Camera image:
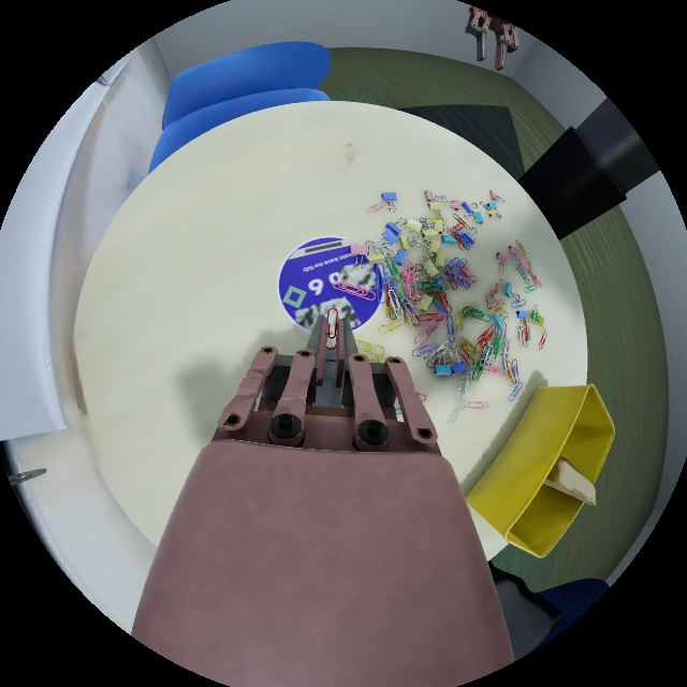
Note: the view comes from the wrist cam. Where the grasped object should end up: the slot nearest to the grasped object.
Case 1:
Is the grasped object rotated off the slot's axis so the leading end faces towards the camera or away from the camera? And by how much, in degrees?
0 degrees
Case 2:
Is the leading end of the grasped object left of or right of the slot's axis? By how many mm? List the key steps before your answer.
Leading end at [330, 349], slot at [332, 360]
Gap along the axis ≈ 10.5 mm
Pushed straight in, it lands at [329, 361]
Its miss has a component of 3.5 px left
Scale that way ≈ 1.28 px/mm
Offset = 3.5 / 1.28 = 2.7 mm
Answer: Left, 2.7 mm
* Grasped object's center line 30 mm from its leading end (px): [333, 312]
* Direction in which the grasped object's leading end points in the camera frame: [-0.10, 0.89, 0.45]
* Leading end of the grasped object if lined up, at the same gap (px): [334, 349]
